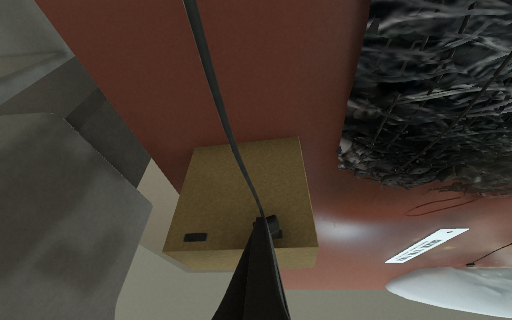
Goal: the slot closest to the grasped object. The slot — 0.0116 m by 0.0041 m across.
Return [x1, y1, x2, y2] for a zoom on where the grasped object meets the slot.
[220, 170, 320, 270]
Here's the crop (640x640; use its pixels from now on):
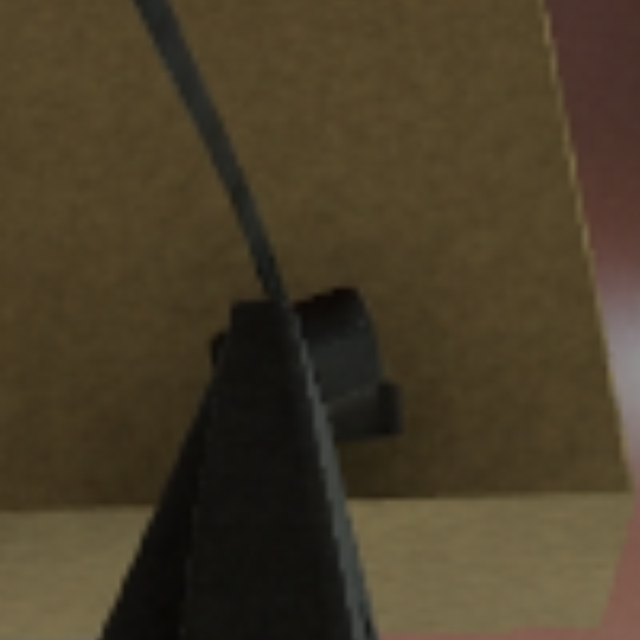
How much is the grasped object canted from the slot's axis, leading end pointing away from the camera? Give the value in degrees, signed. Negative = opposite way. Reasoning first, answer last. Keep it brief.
If it were straight, the grasped object would be seen about 21° from end-on
It's seen about 21° from end-on
Its rear end leans 21 - 21 = 0°
Final answer: 0
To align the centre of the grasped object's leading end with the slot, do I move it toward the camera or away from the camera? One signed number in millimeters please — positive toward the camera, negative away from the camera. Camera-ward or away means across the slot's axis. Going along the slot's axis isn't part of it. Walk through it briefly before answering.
Leading end at (308, 389), slot at (316, 411)
Gap along the axis ≈ 4.0 mm
Pushed straight in, it lands at (314, 409)
Its miss has a component of 1.8 px away from the camera
Scale that way ≈ 13.72 px/mm
Offset = 1.8 / 13.72 = 0.1 mm
Final answer: 0.1
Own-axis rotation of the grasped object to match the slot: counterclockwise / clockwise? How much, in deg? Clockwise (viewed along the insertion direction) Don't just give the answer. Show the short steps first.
Across its leading end, its midline runs from (236, 415) to (379, 362)
Matched to the slot, that would run from (233, 392) to (384, 385)
So it's rolled about 18° counterclockwise
Final answer: clockwise, 18°
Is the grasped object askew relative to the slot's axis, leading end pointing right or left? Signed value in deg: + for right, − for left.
1
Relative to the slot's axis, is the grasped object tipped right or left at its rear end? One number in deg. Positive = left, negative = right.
1
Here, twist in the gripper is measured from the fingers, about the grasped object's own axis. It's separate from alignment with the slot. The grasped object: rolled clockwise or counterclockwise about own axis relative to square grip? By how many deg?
counterclockwise, 16°
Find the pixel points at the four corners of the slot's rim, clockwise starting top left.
(238, 386), (393, 379), (397, 436), (238, 442)
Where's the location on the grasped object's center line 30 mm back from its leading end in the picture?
(237, 182)
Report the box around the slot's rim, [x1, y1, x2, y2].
[238, 379, 397, 442]
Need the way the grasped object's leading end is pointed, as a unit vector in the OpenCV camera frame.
[0.17, 0.64, 0.75]
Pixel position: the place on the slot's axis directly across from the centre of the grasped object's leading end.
(310, 390)
